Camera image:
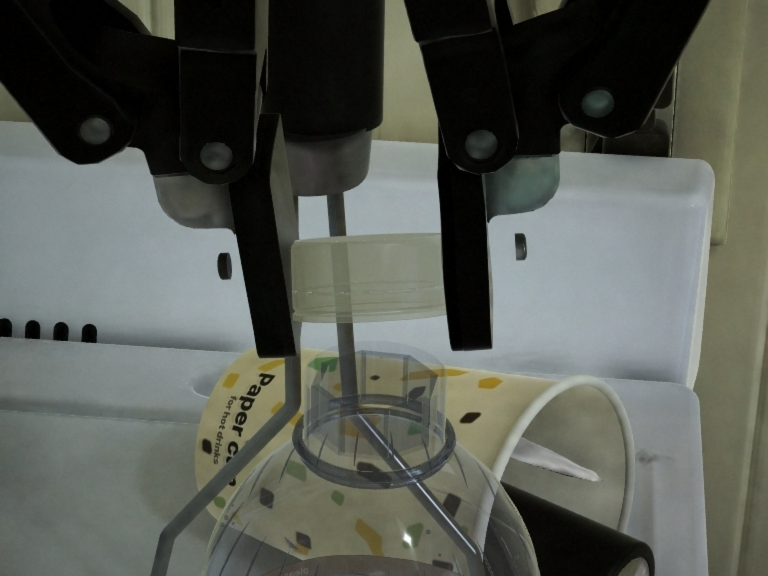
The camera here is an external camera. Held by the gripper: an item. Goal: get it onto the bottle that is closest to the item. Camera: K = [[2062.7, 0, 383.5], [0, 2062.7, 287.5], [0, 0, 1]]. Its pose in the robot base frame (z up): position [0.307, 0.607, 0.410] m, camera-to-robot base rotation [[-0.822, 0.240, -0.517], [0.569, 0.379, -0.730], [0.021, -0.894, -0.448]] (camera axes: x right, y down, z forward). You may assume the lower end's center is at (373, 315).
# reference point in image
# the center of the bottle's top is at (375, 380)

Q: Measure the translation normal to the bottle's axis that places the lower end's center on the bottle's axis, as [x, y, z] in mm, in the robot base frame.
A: [-0.4, 0.5, 0.0]
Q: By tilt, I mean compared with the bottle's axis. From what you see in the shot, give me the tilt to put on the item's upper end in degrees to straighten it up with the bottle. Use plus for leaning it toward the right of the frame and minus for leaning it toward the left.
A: 4°
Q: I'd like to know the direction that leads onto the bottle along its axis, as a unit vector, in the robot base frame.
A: [0.00, 0.00, -1.00]
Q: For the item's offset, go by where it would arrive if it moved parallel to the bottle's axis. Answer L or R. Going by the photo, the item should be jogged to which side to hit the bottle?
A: R
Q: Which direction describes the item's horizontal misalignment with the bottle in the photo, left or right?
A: Left
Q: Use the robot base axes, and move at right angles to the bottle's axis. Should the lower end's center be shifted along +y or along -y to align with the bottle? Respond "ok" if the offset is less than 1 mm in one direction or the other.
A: ok
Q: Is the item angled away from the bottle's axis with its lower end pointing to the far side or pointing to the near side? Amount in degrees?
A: near side, 23°
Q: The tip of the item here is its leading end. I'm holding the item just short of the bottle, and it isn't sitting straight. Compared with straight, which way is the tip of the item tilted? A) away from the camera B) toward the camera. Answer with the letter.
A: B
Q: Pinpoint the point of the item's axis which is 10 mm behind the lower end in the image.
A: (370, 256)
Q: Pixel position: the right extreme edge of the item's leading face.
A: (454, 311)
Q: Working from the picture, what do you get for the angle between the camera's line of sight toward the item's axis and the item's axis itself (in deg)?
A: 86°
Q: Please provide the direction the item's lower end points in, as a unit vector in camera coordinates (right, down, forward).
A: [0.05, 1.00, 0.06]
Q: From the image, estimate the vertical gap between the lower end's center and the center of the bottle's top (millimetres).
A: 12.4 mm
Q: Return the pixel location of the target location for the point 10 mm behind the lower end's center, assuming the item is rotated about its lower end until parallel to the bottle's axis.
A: (374, 262)
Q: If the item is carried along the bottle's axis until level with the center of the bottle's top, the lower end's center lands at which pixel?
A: (371, 379)
